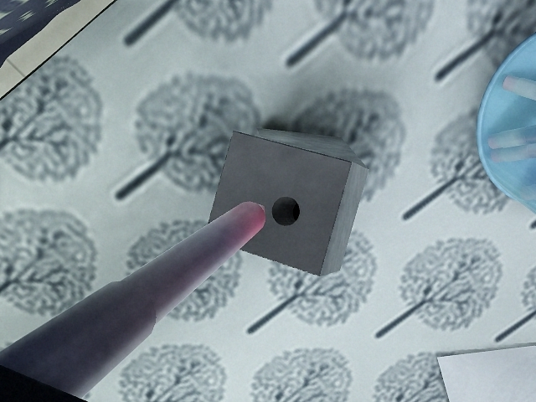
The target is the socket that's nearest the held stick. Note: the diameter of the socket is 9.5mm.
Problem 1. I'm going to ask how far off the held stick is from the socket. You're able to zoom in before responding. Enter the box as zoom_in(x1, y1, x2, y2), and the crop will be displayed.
zoom_in(190, 130, 330, 270)
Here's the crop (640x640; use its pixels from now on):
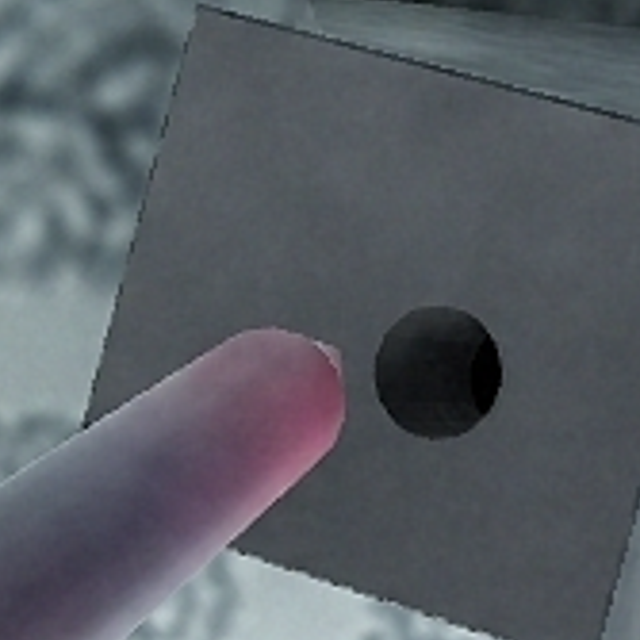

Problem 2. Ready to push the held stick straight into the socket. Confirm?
No. Swing the held stick's back end 10° toward the top of the picture and 9° to the far side, pivoting on its leading end. Then guide it straight in.

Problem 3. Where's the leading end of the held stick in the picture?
(326, 359)

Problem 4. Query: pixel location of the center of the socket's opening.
(437, 372)

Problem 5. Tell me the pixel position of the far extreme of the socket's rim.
(373, 367)

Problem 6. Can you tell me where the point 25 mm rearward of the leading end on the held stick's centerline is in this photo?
(235, 429)

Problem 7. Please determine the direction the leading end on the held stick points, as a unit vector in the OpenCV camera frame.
[0.19, -0.14, 0.97]

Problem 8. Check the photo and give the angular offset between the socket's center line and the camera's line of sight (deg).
18

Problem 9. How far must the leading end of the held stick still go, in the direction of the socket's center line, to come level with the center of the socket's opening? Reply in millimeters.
22.6 mm

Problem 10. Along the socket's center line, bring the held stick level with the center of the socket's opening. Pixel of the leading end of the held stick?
(435, 368)
